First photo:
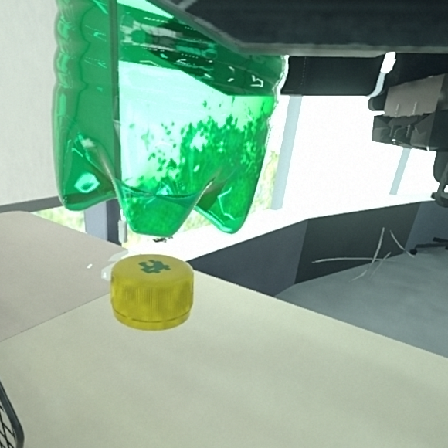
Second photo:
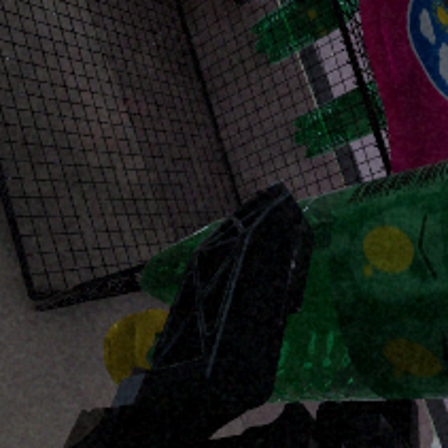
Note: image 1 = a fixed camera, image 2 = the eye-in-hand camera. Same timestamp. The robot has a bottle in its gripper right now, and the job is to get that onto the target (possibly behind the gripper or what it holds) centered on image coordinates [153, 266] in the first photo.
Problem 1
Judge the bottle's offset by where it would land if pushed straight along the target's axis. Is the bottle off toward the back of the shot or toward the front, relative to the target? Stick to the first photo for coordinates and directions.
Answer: Toward the front

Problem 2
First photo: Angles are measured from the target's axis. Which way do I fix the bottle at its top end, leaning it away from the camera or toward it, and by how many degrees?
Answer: Toward the camera, 3°

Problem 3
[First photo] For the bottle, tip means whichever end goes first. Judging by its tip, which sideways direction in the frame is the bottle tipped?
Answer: Left
